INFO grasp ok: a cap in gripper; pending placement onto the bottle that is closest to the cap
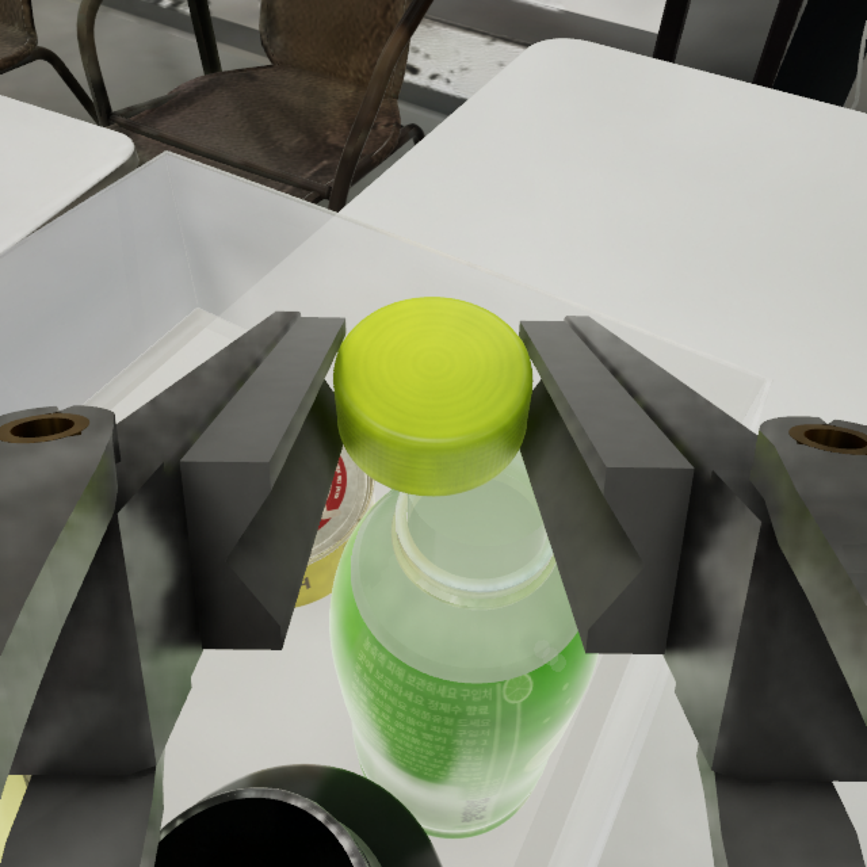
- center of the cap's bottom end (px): (432, 415)
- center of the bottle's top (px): (482, 479)
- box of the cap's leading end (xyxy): [337, 345, 526, 496]
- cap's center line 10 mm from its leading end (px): (433, 375)
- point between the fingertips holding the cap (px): (431, 375)
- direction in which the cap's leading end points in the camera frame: [-0.01, 0.57, 0.82]
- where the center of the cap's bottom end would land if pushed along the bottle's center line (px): (431, 455)
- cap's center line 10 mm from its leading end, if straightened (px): (433, 372)
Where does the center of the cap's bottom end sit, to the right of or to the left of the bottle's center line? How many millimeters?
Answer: left, 9.0 mm
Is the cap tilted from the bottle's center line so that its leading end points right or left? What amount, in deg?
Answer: 0°
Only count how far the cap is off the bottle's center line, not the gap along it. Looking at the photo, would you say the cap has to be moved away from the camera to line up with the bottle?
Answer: No
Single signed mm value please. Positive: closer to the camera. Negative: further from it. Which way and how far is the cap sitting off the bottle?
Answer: -4.4
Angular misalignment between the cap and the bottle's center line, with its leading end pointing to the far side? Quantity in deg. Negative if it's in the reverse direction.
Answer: 3
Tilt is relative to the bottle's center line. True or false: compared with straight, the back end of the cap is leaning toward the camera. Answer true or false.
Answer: true
